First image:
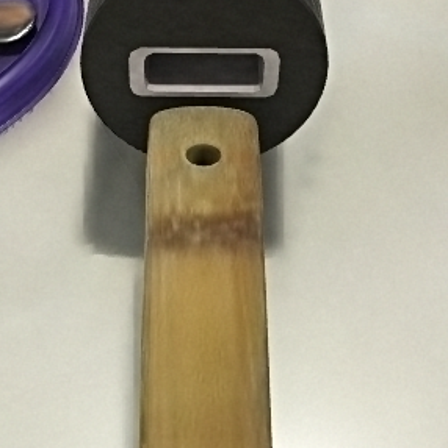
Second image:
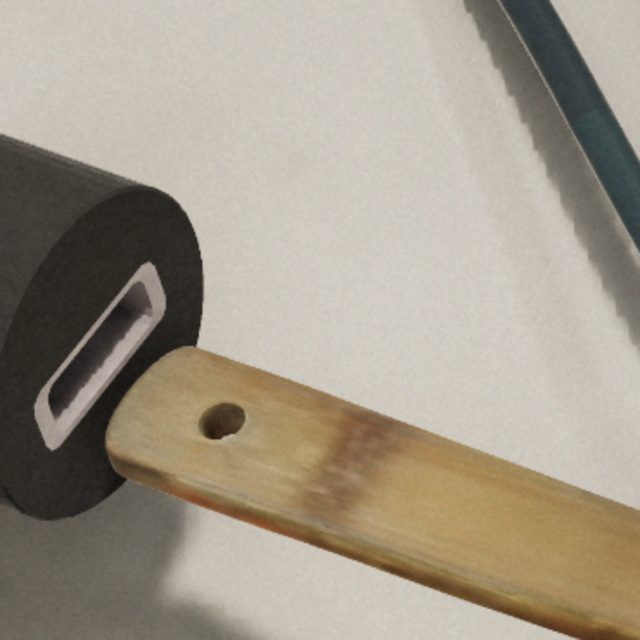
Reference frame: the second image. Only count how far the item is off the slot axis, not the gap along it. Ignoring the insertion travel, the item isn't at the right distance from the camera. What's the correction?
Bring it closer to the camera.
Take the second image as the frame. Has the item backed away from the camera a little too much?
Yes
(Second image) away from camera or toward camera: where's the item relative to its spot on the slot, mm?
away from camera, 9 mm
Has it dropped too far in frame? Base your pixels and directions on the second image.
Yes
